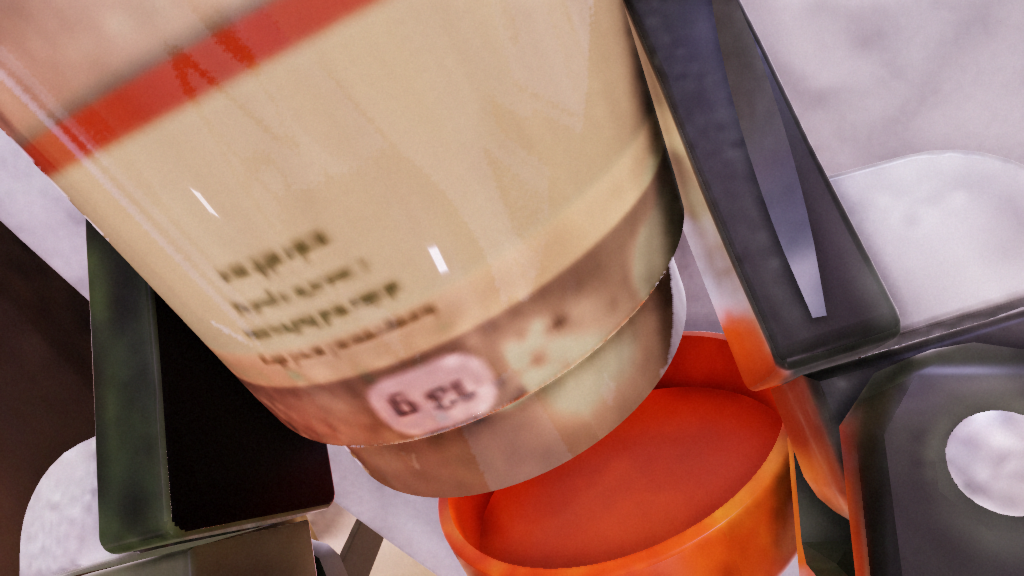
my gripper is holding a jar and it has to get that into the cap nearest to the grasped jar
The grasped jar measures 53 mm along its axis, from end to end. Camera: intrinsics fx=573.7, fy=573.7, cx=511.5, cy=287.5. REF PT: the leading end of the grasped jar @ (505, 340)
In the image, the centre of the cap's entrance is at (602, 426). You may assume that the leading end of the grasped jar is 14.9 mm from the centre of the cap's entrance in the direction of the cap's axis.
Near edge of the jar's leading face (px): (558, 467)
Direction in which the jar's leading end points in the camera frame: [0.41, 0.77, 0.50]
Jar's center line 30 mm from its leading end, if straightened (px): (377, 78)
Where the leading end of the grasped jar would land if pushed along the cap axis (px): (557, 446)
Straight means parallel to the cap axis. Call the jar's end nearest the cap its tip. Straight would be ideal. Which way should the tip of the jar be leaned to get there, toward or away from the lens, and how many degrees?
Toward the lens, 13°
